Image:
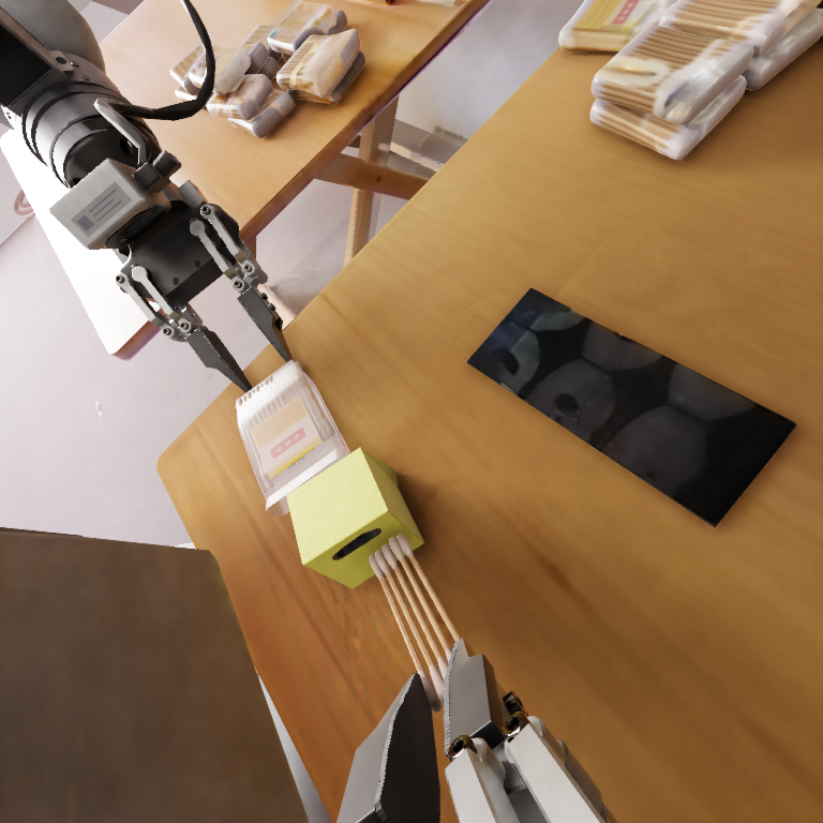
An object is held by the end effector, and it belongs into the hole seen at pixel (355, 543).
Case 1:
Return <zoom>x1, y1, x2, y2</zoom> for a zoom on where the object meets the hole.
<zoom>230, 470, 500, 740</zoom>
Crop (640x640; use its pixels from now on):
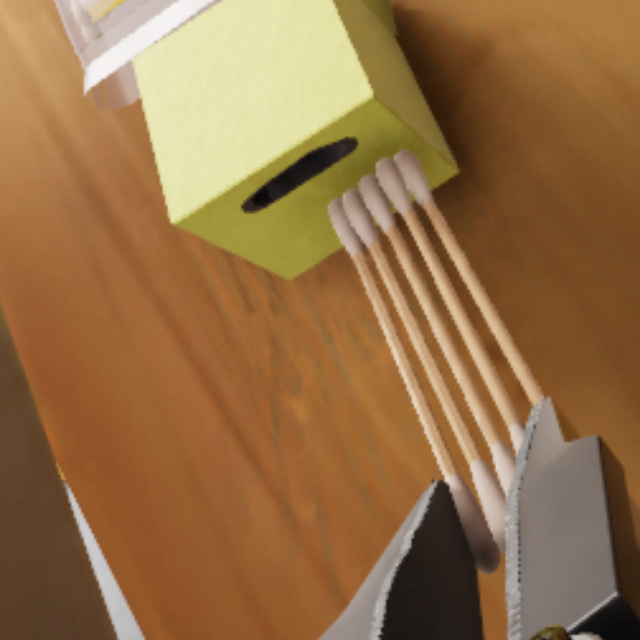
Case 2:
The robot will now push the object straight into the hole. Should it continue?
Not yet. Tilt the object's rear end 3° left and 11° to the far side, pivoting on its leading end. Move the object 11.9 mm left and 5.7 mm to the near side. Then push it straight in.
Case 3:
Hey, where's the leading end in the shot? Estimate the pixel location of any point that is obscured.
(365, 175)
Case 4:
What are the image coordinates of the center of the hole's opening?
(297, 173)
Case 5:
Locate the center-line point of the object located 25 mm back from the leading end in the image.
(415, 278)
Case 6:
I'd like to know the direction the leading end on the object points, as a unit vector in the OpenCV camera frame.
[-0.40, -0.47, 0.79]
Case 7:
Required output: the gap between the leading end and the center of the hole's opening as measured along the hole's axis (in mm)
3.0 mm
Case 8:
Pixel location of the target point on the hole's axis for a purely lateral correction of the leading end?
(302, 186)
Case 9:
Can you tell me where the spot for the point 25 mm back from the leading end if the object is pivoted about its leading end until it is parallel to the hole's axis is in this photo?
(413, 294)
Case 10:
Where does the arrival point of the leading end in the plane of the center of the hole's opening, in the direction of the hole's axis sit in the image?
(360, 162)
